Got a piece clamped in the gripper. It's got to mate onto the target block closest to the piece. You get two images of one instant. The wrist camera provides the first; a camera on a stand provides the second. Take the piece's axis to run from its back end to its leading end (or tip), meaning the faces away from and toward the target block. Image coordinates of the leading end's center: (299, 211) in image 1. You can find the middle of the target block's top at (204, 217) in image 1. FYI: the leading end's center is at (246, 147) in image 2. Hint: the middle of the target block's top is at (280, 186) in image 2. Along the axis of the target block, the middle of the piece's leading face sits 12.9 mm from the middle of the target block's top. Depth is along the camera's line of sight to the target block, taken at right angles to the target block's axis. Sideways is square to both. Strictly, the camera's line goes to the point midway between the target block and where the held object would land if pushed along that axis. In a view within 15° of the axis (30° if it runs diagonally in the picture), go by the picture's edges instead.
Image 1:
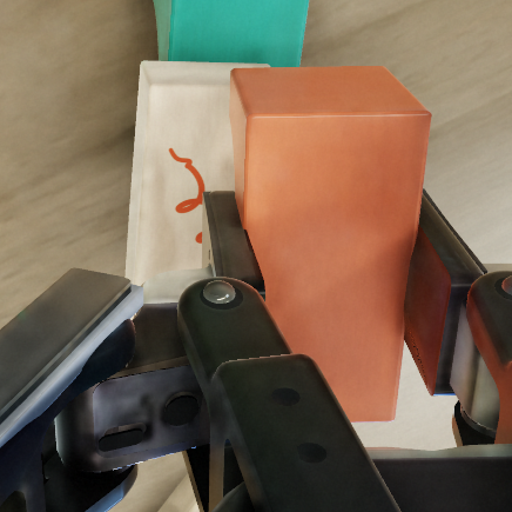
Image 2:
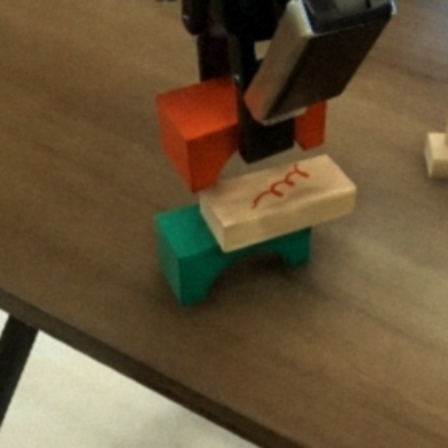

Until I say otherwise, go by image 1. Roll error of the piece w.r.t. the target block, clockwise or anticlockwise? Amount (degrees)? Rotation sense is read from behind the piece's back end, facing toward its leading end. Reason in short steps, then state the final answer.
Across its leading end, its midline runs from (226, 212) to (372, 210)
Matched to the target block, that would run from (226, 207) to (371, 215)
So it's rolled about 4° anticlockwise
Answer: 4° anticlockwise

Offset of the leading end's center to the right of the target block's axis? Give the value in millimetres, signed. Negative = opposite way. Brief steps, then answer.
Leading end at (299, 211), target block at (204, 217)
Gap along the axis ≈ 12.9 mm
Pushed straight on, it lands at (282, 182)
Its miss has a component of 85.2 px to the right
Scale that way ≈ 4.65 px/mm
Offset = 85.2 / 4.65 = 18.3 mm
Answer: 18.3

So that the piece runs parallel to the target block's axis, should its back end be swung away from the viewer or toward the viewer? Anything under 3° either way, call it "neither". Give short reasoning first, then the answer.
Leading end at (299, 211)
20 mm back along its center line: (317, 255)
If it were straight, that would be at (330, 264)
The difference has a component of 12.9 px toward the viewer
At about 4.39 px/mm, that's 12.9 / 4.39 = 2.9 mm
Its back end leans asin(2.9 / 20) = 8° that way, so its leading end points away from the viewer
Answer: Away
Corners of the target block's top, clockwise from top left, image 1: (148, 83), (290, 86), (251, 330), (129, 333)
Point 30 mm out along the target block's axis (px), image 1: (236, 296)
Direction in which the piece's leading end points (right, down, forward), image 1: [-0.02, -0.40, 0.92]
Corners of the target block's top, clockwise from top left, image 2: (197, 185), (327, 153), (358, 187), (223, 226)
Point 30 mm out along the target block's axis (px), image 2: (282, 128)
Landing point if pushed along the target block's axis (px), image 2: (246, 170)

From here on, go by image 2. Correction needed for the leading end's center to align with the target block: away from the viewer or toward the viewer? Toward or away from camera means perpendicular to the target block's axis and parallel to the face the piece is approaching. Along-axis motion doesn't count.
Toward

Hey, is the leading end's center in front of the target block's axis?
No

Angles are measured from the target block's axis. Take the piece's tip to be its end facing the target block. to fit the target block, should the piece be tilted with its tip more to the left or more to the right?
left

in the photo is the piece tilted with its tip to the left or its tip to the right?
right
